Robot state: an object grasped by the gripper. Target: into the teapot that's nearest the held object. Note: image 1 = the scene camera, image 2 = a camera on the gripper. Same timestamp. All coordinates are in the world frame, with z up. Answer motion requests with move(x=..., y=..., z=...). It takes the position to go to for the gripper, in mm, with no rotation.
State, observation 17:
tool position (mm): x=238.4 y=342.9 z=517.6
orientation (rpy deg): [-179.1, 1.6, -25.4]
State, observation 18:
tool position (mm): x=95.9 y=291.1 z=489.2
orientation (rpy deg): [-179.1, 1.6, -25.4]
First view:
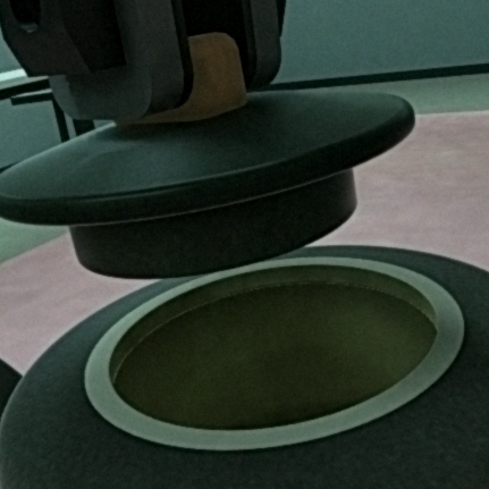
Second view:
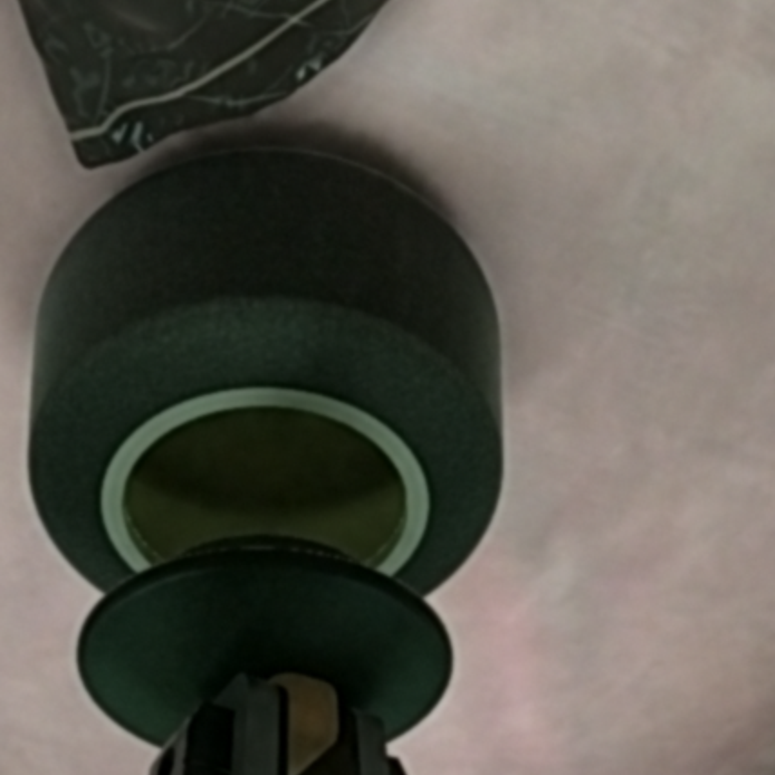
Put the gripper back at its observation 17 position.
move(x=238.4, y=342.9, z=517.6)

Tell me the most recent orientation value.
[-179.1, 1.6, -25.4]
